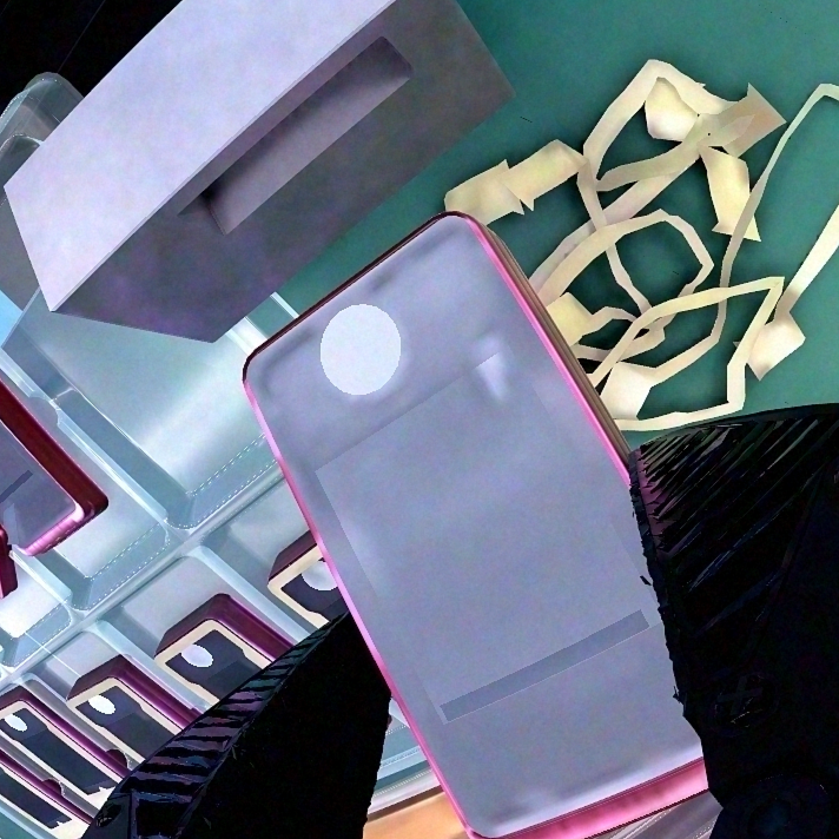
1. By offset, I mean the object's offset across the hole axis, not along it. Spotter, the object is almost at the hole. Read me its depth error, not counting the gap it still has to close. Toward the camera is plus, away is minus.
-4 mm
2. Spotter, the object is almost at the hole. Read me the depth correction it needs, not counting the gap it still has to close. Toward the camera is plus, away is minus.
+4 mm
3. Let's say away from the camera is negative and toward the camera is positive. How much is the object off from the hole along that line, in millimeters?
-4 mm
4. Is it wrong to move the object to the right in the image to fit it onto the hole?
No
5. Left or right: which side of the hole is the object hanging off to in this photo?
left
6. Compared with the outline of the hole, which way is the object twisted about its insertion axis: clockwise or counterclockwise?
It's twisted counterclockwise.
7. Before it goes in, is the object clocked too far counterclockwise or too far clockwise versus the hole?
counterclockwise
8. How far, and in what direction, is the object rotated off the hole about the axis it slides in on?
2 degrees counterclockwise
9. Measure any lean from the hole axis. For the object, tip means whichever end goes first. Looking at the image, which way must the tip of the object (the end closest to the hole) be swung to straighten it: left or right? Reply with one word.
left
